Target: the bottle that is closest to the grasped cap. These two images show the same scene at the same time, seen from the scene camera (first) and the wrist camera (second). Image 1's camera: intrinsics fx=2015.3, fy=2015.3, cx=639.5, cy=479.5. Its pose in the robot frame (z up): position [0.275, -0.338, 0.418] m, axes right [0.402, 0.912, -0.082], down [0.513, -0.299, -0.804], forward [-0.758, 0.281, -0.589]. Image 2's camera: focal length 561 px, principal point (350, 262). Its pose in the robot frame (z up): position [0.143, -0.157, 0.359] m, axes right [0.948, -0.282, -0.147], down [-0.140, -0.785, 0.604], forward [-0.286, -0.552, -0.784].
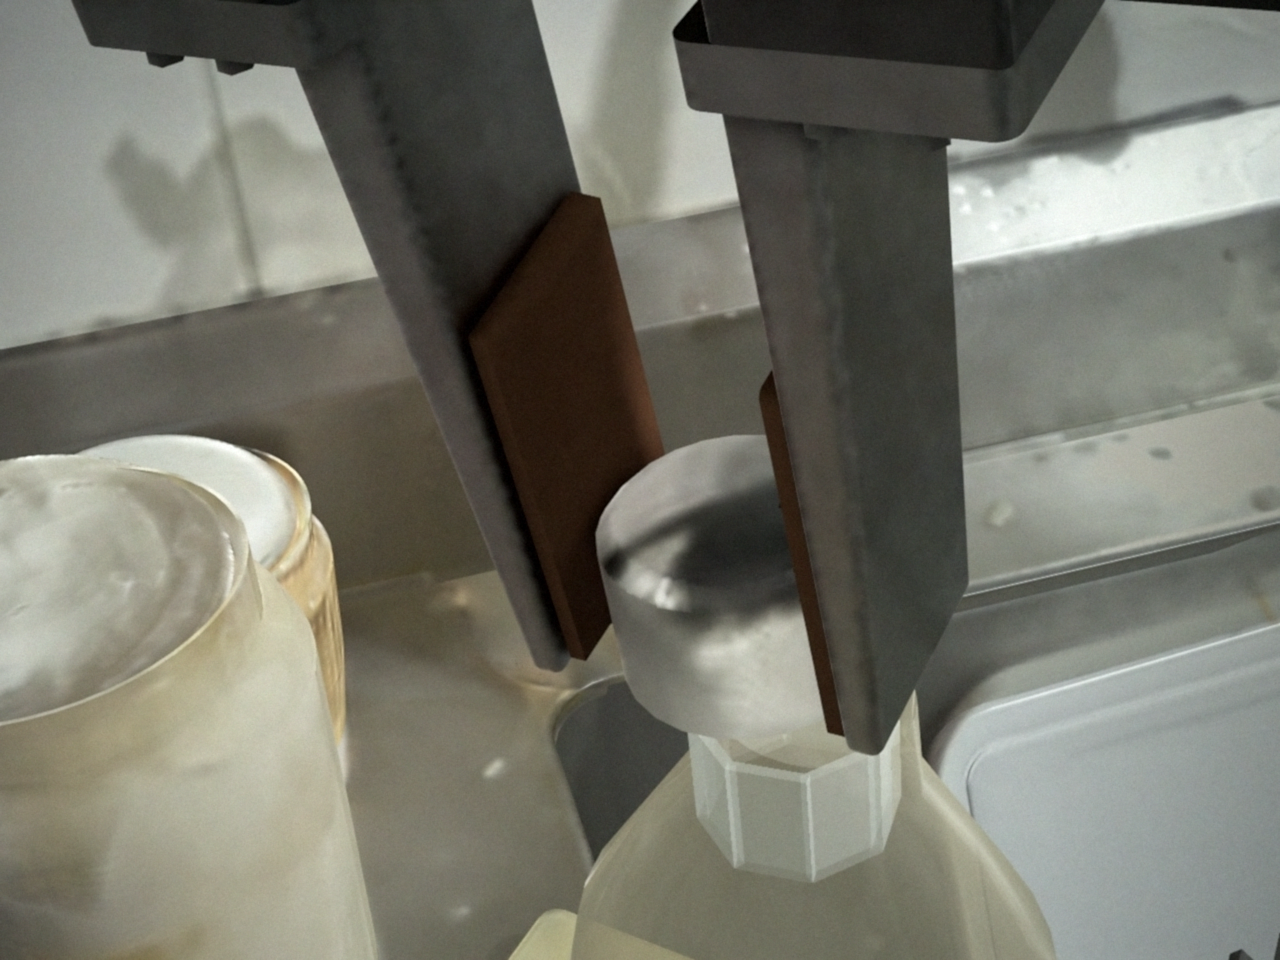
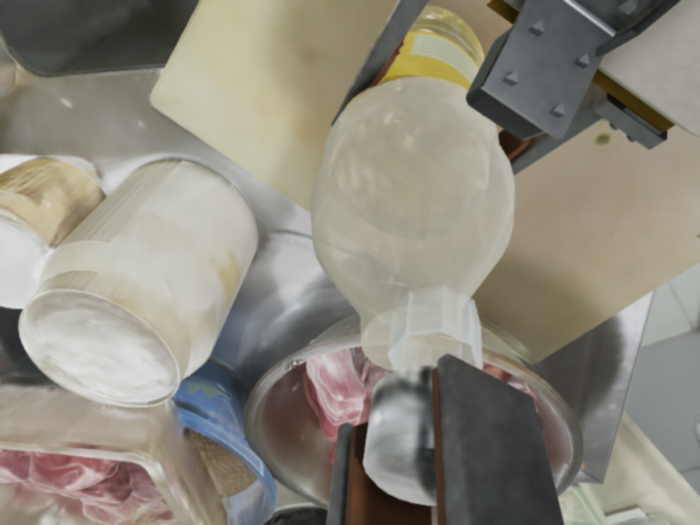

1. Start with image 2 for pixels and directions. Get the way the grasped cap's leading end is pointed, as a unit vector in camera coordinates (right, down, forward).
[0.14, -0.66, 0.73]

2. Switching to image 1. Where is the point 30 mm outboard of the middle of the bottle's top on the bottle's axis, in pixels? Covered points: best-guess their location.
(782, 501)

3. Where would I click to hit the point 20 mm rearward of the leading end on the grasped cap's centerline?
(729, 507)

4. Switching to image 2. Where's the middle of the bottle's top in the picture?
(435, 361)

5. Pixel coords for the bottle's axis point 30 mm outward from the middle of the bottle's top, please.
(431, 464)

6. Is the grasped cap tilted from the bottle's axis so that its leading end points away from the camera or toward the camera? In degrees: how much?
Toward, 4 degrees

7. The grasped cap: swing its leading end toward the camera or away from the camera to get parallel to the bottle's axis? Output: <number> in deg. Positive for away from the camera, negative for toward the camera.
4

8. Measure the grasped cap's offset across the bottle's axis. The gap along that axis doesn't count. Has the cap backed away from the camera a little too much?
Yes

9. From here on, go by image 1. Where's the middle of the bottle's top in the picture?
(793, 707)

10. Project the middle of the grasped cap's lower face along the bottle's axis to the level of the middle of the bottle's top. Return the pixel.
(757, 711)

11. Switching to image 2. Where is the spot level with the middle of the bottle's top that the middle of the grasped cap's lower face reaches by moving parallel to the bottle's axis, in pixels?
(432, 372)

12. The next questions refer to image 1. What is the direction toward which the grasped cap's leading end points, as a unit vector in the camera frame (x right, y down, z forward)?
[0.16, 0.79, 0.59]

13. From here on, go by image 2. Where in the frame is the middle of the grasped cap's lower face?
(431, 402)

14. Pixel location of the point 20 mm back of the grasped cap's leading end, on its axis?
(428, 478)

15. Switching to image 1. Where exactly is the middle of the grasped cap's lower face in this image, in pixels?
(753, 645)
